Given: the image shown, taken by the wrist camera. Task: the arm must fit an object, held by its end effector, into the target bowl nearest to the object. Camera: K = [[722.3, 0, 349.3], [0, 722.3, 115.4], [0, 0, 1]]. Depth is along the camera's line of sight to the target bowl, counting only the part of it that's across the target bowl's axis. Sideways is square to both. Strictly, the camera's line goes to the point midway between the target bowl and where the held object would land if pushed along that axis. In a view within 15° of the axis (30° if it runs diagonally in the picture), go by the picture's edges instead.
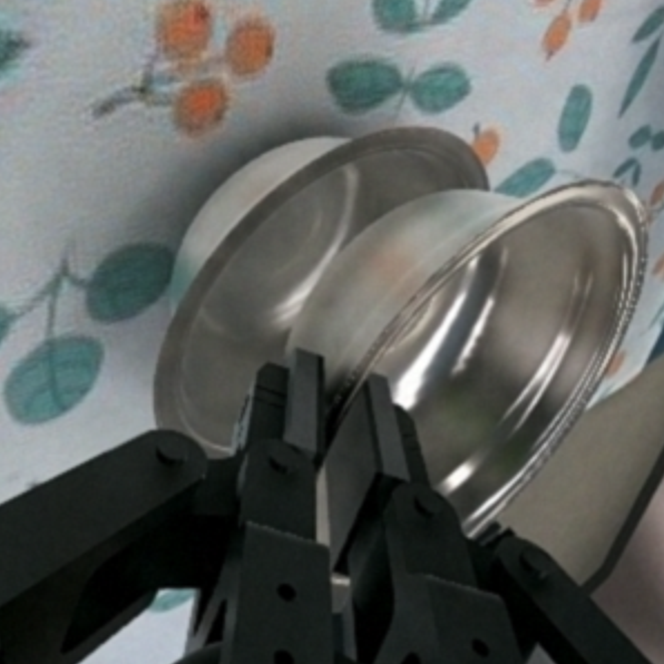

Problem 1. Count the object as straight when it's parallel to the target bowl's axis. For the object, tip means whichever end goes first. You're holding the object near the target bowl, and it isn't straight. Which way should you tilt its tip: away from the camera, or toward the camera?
toward
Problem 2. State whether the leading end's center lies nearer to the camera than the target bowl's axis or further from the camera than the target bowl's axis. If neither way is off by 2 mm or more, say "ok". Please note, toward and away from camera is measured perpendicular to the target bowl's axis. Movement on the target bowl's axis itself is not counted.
Nearer
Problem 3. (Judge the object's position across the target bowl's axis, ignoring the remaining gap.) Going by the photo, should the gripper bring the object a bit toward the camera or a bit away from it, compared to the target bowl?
A bit away from the camera, 8 mm.
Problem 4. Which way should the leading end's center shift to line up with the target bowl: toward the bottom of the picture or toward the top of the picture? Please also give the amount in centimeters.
Down, 1.0 cm
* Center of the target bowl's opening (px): (346, 308)
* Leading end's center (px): (385, 303)
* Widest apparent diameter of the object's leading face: 236 px
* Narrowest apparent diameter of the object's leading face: 125 px
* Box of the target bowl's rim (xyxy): [179, 147, 475, 455]
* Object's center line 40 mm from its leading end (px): (480, 390)
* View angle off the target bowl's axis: 58 degrees
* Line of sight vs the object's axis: 58 degrees
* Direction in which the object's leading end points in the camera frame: [-0.61, -0.41, 0.68]
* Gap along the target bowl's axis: 1.4 cm
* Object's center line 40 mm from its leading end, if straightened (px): (479, 394)
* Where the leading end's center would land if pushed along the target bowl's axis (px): (357, 277)
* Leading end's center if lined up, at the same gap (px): (373, 335)
